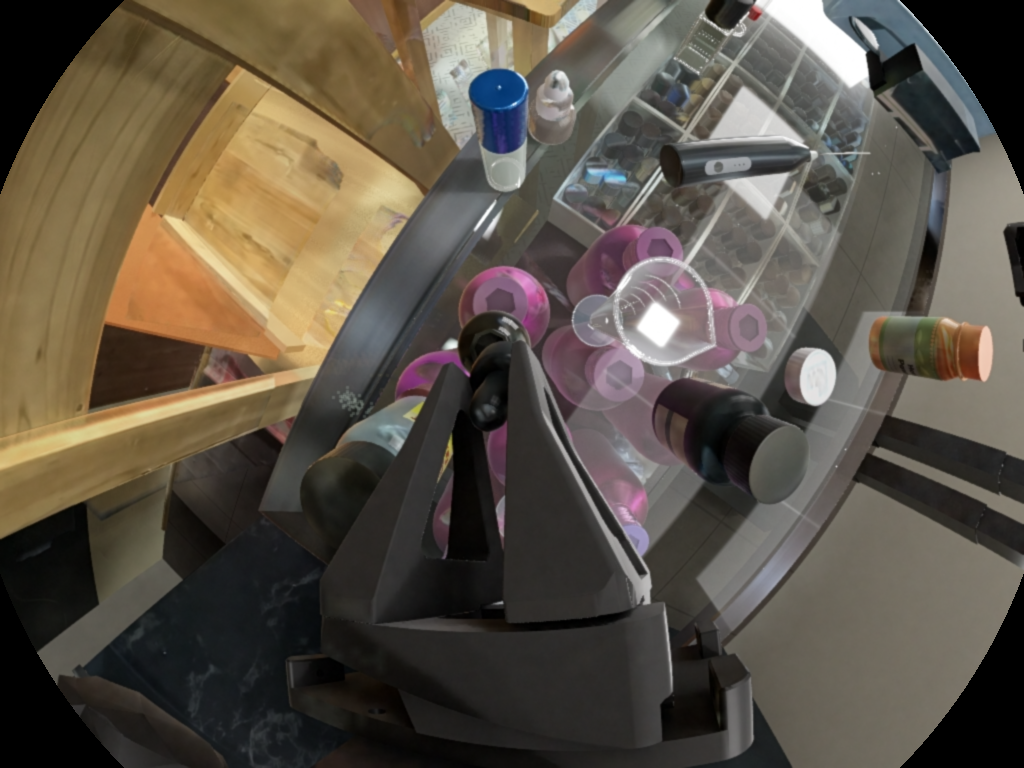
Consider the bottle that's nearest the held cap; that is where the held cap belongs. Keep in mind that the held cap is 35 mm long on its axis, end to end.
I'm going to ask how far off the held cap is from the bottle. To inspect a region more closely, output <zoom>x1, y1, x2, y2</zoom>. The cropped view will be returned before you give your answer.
<zoom>470, 280, 620, 430</zoom>
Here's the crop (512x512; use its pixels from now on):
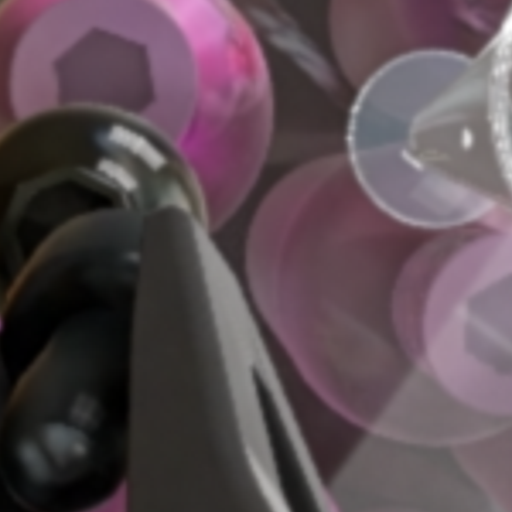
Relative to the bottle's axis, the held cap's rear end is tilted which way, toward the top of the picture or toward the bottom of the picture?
Down
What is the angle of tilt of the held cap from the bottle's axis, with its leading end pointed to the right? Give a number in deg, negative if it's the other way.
9
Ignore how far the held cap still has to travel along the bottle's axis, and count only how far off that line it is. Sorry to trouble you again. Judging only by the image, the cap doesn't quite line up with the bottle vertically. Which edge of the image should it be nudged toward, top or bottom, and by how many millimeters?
Top, 6.0 mm
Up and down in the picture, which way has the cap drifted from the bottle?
Down
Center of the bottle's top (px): x=66, y=237
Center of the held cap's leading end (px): x=128, y=304
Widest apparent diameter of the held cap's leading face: 212 px
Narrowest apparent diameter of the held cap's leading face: 189 px
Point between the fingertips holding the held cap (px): x=70, y=276
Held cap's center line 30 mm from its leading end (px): x=63, y=451
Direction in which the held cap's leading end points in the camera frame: [0.17, -0.44, 0.88]
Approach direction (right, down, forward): [0.02, -0.13, 0.99]
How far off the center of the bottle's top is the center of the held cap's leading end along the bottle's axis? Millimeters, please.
Can't tell exactly when looking along the axis: probably 15 to 32 mm. A look from the side would settle it.
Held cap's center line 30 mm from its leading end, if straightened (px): x=117, y=340
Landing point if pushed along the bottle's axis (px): x=134, y=286
